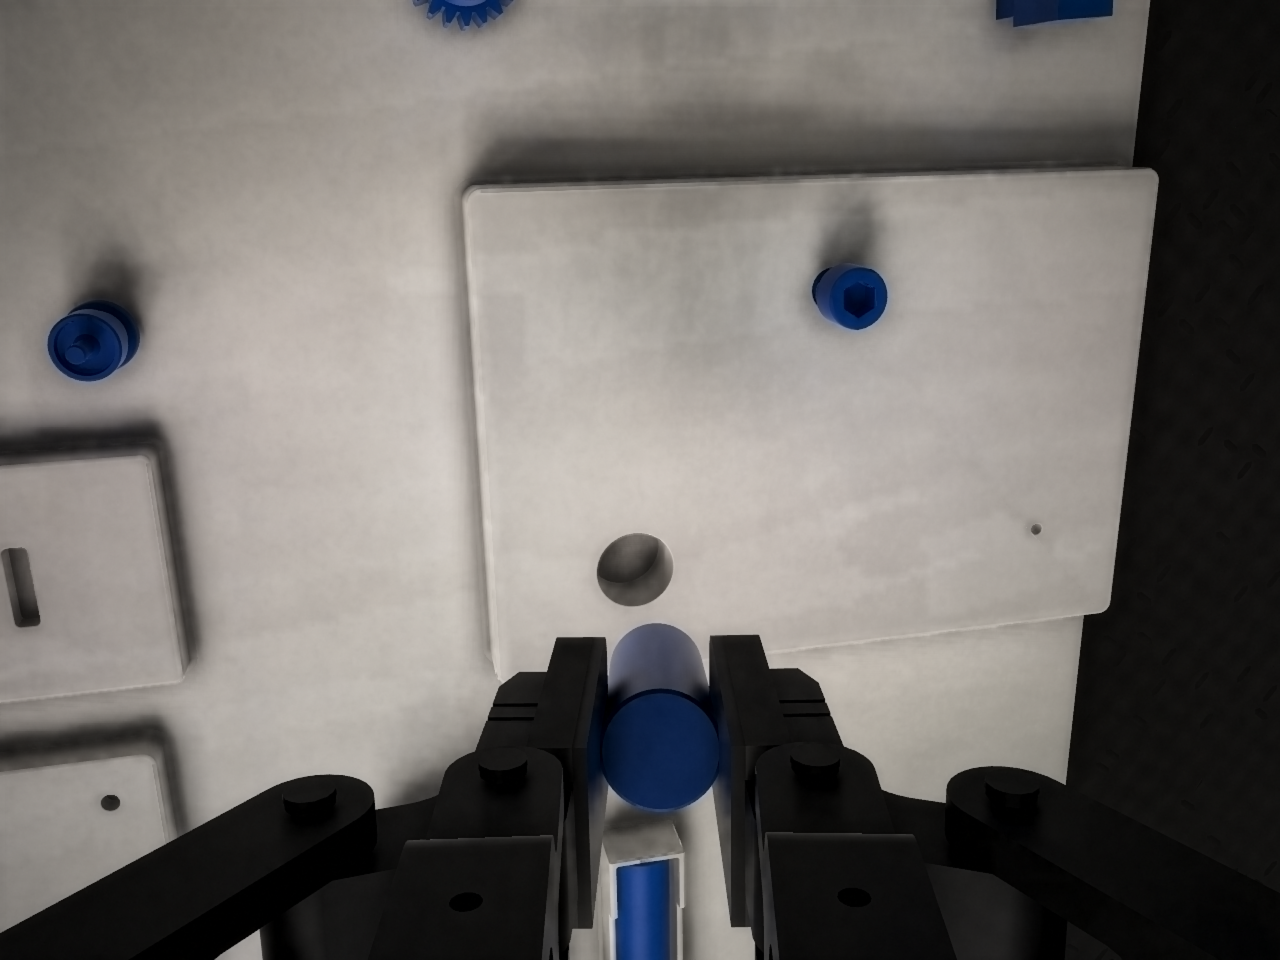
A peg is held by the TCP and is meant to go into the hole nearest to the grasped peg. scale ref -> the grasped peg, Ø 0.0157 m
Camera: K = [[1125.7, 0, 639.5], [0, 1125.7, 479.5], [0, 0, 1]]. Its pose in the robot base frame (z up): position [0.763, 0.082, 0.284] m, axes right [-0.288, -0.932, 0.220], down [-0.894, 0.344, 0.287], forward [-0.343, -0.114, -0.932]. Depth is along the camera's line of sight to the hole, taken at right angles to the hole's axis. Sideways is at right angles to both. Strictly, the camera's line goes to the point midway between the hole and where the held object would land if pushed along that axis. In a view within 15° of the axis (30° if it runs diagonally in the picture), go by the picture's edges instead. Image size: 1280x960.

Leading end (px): (656, 668)
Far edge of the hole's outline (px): (652, 600)
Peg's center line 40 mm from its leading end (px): (659, 732)
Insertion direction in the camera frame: [-0.22, -0.29, 0.93]
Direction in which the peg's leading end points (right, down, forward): [0.00, -0.04, 1.00]
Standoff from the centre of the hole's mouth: 54.5 mm
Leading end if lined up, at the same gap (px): (704, 684)
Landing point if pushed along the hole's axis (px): (596, 555)
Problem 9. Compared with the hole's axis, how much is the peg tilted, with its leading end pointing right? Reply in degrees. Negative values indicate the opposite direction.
5
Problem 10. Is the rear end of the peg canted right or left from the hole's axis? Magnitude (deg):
Left, 5°
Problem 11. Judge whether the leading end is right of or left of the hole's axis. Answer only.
Left
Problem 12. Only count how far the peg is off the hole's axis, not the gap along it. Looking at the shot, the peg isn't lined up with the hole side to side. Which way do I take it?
Right
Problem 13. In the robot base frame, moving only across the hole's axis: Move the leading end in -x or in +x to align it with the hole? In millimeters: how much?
-x, 6.3 mm
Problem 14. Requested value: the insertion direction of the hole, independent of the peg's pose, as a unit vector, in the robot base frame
[0.00, 0.00, -1.00]
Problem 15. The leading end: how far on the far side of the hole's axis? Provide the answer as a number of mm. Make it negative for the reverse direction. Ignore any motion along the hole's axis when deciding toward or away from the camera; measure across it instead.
-7.4
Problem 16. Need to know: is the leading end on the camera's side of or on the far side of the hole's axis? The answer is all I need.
Camera's side
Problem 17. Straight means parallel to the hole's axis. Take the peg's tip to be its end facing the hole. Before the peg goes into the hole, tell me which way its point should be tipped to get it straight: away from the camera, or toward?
Toward
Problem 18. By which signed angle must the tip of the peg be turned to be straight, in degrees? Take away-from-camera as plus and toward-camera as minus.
-19°
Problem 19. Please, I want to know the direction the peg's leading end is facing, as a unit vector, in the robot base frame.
[-0.30, -0.13, -0.94]
